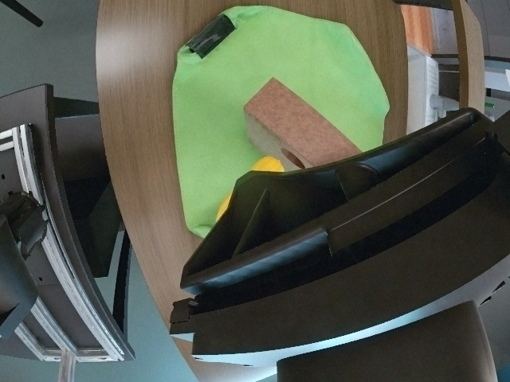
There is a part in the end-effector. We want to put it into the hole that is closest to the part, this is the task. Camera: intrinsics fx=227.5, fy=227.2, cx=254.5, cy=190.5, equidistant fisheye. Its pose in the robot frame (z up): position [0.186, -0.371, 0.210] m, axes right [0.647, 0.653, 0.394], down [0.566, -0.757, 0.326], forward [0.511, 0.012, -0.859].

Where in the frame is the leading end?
(279, 160)

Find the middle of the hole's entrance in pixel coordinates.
(292, 158)

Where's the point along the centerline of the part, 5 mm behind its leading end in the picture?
(273, 165)

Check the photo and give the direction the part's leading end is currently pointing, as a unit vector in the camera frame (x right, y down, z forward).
[0.69, -0.72, -0.06]

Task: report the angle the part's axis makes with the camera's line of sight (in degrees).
83 deg

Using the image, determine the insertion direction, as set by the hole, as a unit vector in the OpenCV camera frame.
[0.65, -0.76, 0.01]

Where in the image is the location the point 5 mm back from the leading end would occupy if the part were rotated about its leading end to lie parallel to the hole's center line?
(274, 166)

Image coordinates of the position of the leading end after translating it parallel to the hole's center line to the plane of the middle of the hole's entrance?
(288, 149)

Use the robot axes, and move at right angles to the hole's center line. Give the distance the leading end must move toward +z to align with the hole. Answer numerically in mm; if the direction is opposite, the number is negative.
-7.1

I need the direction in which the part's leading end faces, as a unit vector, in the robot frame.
[0.01, 1.00, 0.09]

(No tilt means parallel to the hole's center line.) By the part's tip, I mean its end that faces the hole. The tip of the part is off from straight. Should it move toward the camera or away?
away

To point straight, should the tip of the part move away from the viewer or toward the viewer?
away

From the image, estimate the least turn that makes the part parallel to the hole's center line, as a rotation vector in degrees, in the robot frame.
[-5, 0, 0]

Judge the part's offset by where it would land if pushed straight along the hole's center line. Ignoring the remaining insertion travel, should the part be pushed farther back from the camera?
Yes.

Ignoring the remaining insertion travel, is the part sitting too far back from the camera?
No.
